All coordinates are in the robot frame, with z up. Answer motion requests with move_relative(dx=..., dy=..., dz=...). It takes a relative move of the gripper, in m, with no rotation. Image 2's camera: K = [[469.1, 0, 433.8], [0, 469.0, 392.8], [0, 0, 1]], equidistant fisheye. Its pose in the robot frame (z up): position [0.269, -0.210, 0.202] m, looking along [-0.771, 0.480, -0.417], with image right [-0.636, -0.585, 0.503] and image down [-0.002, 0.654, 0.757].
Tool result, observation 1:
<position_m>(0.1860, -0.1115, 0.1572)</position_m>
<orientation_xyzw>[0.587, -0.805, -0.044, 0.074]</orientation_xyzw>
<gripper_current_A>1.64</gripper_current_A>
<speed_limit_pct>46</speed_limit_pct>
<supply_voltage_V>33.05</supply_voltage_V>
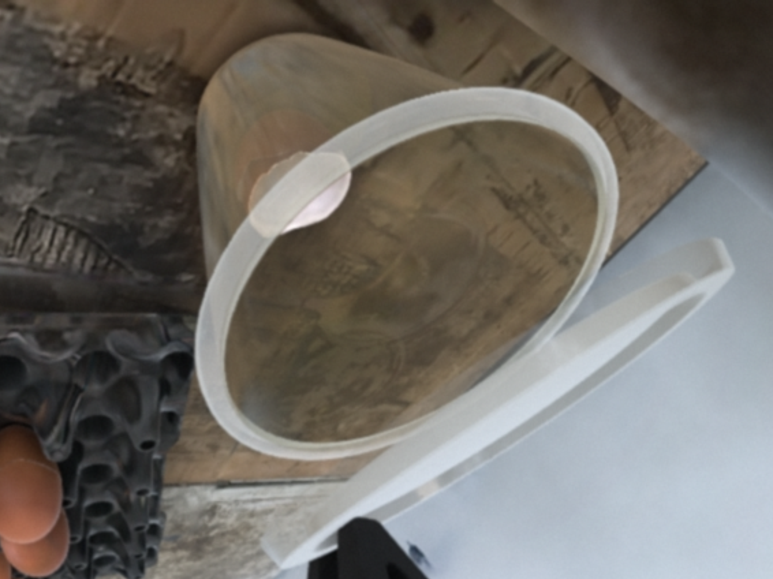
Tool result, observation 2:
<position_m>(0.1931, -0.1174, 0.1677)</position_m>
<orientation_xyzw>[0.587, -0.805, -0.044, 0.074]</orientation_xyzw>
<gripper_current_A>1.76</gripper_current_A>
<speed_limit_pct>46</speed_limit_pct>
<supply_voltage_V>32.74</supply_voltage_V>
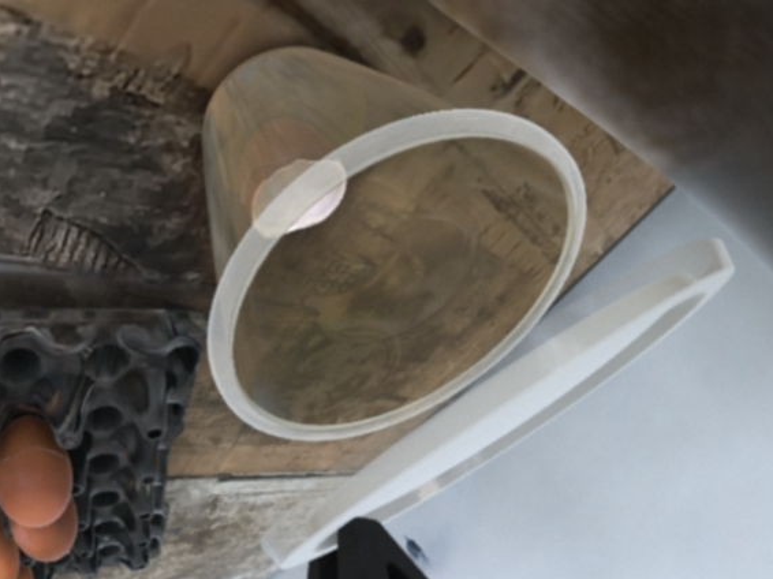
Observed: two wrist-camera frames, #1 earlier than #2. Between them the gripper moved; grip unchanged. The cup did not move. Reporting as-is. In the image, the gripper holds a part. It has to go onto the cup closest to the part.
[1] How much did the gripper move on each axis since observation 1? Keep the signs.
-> (0.0071, -0.0059, 0.0105)

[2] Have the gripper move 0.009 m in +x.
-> move_relative(dx=0.0090, dy=0.0000, dz=0.0000)
